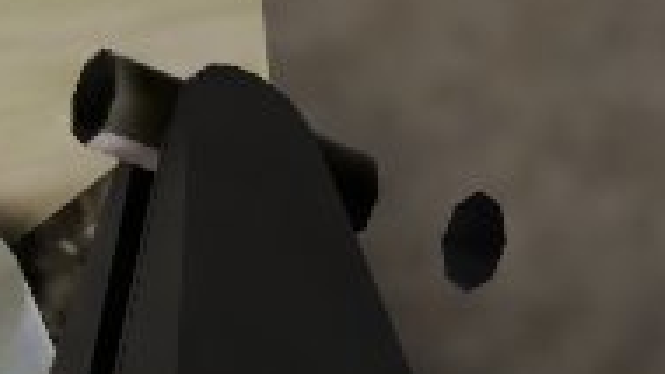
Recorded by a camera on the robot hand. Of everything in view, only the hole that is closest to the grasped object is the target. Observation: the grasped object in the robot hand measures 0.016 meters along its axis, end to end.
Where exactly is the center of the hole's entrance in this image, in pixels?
(473, 241)
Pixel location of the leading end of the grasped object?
(354, 195)
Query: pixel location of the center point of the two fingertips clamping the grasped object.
(216, 59)
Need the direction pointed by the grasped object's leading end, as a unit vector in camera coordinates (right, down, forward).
[0.80, 0.32, 0.51]
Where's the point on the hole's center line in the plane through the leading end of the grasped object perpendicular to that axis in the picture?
(326, 183)
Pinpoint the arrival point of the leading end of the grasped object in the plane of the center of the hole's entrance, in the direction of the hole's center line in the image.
(502, 252)
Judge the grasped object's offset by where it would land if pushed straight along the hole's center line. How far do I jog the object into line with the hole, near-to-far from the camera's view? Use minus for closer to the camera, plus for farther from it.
+2.6 mm
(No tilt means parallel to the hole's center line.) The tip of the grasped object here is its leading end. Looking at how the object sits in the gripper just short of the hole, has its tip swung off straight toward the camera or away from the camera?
Its tip has swung 5° toward the camera.
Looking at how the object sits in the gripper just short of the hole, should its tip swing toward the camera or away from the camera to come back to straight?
Its tip should swing 5° away from the camera.
